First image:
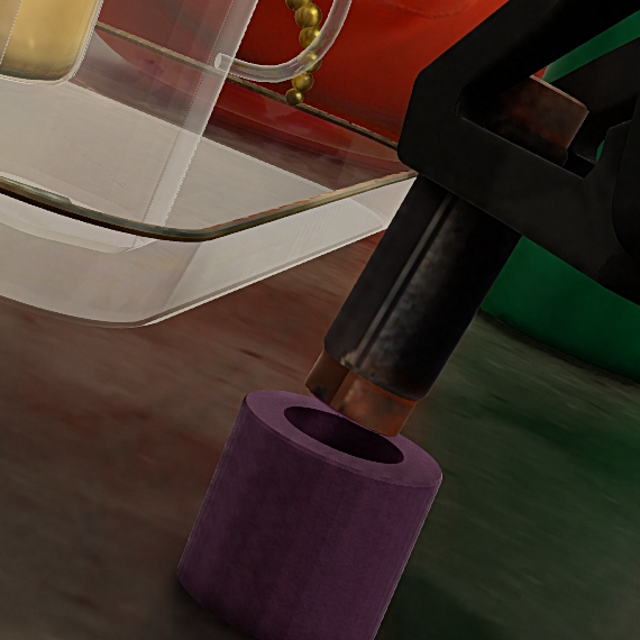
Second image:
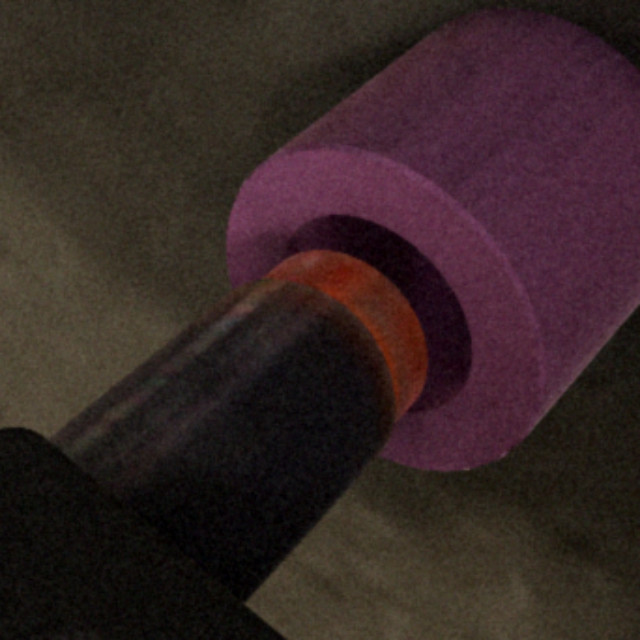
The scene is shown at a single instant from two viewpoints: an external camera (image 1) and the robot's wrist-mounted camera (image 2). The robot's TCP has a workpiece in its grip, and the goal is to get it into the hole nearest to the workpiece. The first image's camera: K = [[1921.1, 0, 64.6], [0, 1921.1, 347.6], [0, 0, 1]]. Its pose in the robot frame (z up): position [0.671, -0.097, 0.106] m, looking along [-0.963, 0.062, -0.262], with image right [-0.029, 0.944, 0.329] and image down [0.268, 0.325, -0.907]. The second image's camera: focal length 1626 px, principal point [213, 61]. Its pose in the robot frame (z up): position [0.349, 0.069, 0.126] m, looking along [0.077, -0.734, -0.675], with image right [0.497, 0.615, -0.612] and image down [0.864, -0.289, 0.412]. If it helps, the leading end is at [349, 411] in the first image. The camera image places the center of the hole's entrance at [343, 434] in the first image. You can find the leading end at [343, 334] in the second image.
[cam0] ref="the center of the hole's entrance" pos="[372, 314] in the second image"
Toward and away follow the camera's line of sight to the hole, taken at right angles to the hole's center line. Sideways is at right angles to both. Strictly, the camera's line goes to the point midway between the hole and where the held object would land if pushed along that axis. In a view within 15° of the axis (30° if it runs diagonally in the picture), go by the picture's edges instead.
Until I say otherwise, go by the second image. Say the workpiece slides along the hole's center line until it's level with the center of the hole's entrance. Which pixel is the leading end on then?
[367, 313]

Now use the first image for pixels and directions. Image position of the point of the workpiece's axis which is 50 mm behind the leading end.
[515, 126]

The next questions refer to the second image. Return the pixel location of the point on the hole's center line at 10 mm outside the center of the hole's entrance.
[307, 376]

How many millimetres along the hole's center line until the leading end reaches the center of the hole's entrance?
3.7 mm

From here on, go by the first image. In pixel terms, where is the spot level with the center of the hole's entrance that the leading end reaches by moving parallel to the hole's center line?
[340, 432]

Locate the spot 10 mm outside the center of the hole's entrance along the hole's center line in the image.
[367, 376]

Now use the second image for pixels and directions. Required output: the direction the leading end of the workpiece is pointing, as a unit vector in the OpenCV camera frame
[0.54, -0.32, 0.78]

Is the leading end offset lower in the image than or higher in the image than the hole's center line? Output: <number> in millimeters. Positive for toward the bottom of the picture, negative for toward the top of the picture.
-0.4

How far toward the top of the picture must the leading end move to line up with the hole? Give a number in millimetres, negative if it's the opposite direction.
-0.4

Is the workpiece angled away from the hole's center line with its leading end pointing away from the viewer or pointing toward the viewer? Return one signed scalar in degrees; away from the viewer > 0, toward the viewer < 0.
9

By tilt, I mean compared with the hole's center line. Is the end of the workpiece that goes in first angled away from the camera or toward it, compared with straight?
away

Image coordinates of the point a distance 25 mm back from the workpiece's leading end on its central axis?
[184, 485]

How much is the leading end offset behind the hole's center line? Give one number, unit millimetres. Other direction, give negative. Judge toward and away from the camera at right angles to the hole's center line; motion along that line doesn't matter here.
0.4

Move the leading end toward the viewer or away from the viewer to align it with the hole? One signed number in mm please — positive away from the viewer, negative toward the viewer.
-0.4
